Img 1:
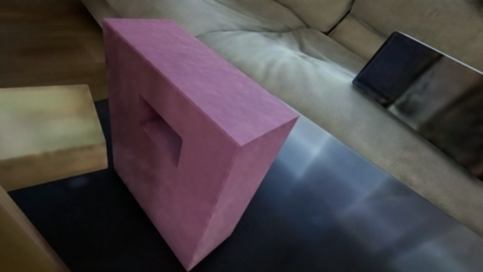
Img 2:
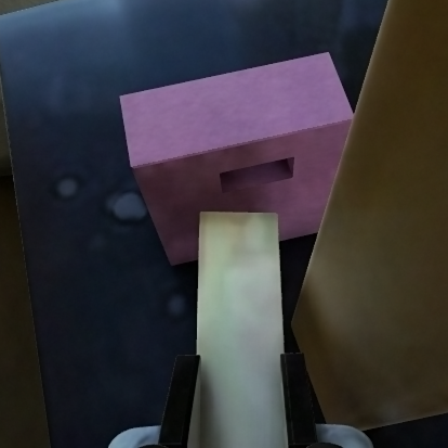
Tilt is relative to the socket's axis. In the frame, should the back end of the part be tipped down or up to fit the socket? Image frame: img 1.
down
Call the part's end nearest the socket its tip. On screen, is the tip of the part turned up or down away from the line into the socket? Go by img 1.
down
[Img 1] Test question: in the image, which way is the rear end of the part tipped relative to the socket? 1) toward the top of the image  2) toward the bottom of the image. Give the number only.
1
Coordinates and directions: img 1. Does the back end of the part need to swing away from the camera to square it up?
No
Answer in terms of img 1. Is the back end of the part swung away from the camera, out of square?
Yes
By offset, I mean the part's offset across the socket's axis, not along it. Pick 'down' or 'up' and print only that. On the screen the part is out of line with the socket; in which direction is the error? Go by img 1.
up
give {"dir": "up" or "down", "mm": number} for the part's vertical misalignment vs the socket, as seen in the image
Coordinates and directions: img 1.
{"dir": "up", "mm": 7.4}
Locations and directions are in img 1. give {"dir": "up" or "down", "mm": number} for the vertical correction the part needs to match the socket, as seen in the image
{"dir": "down", "mm": 7.4}
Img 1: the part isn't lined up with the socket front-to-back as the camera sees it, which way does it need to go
forward, toward the camera
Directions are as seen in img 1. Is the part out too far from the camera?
Yes
